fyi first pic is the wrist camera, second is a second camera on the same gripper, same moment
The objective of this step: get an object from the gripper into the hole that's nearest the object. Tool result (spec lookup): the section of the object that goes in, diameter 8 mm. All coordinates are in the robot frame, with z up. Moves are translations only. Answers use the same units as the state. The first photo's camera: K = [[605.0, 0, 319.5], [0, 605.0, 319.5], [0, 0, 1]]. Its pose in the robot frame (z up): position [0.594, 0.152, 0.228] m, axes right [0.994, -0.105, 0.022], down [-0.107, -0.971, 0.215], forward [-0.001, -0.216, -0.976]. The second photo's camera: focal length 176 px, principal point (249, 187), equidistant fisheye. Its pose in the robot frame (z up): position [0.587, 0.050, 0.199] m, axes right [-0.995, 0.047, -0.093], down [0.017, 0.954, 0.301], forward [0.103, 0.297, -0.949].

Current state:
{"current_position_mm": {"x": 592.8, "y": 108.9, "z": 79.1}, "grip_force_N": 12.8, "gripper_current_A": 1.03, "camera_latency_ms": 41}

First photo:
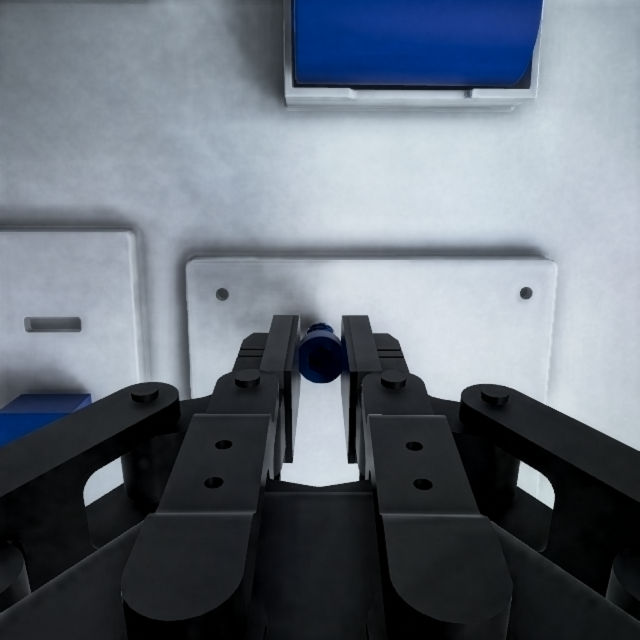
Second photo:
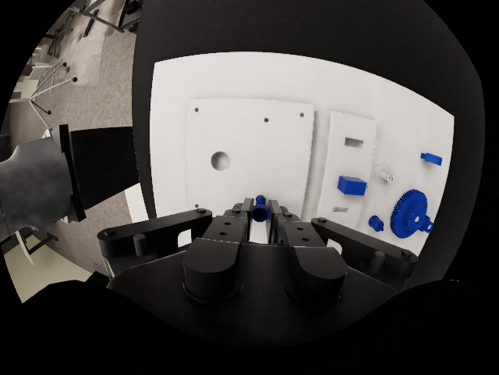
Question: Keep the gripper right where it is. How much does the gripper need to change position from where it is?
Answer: {"x": 0.0, "y": 0.0, "z": 0.0}
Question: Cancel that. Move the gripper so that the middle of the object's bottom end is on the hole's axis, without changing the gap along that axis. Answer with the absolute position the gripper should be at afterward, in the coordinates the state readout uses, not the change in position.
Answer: {"x": 592.8, "y": 108.5, "z": 79.1}
